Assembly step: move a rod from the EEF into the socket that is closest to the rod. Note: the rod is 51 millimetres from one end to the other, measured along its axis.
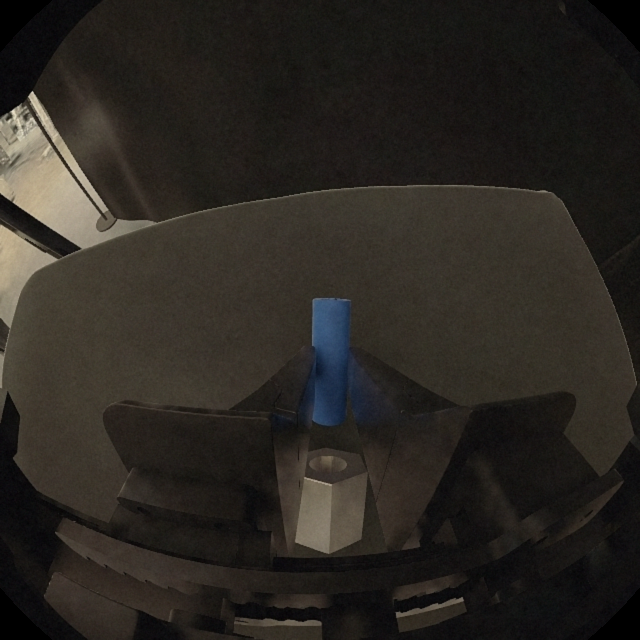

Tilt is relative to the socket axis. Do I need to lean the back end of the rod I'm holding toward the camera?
No.
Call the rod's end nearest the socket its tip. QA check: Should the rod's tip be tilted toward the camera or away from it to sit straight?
The tip should be tilted 9° toward the camera.
